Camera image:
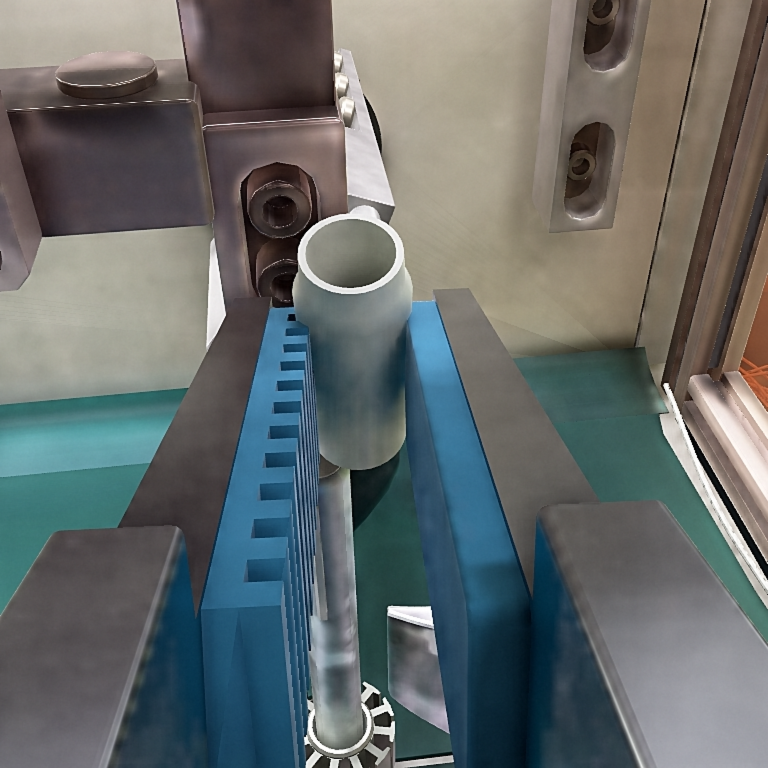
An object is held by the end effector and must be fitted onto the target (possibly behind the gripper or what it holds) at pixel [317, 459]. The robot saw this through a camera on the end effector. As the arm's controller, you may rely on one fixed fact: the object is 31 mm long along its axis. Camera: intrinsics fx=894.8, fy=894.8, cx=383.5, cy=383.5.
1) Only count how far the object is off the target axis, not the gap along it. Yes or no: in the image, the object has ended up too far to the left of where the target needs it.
No

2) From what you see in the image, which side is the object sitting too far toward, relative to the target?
The right

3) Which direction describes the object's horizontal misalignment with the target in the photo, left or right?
Right

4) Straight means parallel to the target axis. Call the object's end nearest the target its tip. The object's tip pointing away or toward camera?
away

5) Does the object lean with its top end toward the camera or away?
toward
